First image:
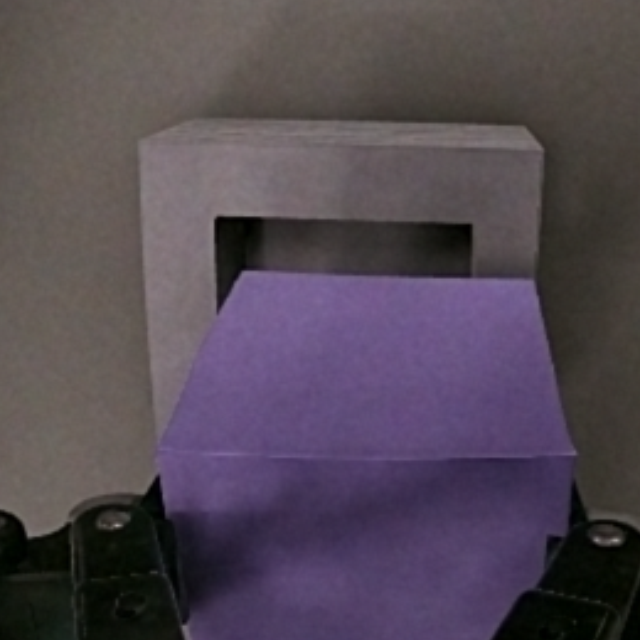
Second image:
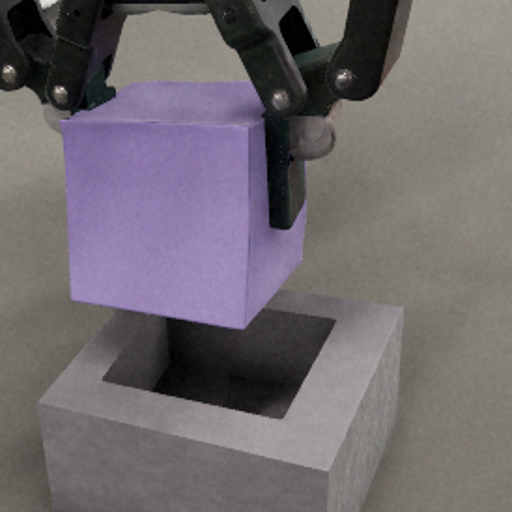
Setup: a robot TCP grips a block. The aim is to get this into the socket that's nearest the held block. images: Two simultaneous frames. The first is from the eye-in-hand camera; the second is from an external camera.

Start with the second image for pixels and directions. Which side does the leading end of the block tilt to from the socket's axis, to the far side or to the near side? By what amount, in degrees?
7 deg to the near side
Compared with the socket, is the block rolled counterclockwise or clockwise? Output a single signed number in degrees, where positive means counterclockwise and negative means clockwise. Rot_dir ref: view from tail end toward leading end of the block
0
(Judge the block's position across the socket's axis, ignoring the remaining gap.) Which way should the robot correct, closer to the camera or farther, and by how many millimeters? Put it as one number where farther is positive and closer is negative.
-8.3 mm
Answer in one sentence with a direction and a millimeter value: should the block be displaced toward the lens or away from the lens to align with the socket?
It should be displaced 8.3 mm toward the lens.
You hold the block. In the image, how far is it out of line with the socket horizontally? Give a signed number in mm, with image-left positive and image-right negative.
+9.7 mm
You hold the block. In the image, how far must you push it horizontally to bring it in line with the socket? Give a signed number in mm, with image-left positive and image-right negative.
-9.7 mm
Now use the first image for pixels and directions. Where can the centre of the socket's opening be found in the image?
[343, 341]
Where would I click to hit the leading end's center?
[388, 397]
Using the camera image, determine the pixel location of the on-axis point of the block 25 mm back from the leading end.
[379, 465]
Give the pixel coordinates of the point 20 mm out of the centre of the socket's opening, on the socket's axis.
[333, 373]
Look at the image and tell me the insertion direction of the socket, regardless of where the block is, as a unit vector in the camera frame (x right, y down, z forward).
[0.05, -0.20, 0.98]
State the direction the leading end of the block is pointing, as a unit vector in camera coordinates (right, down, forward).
[0.05, -0.32, 0.95]
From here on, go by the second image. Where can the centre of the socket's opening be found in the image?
[219, 350]
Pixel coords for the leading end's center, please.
[186, 281]
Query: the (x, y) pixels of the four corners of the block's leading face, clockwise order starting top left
[67, 300], [139, 241], [301, 263], [245, 331]
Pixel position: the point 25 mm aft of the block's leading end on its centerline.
[186, 212]
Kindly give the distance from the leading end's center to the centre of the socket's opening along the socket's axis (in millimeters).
22.8
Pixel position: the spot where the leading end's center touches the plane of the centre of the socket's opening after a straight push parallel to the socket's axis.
[189, 338]
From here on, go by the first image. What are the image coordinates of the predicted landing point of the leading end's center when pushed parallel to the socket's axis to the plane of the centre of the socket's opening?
[394, 358]
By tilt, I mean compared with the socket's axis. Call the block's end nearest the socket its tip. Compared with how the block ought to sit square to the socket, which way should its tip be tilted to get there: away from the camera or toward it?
Away from the camera
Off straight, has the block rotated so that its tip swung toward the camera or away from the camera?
Toward the camera
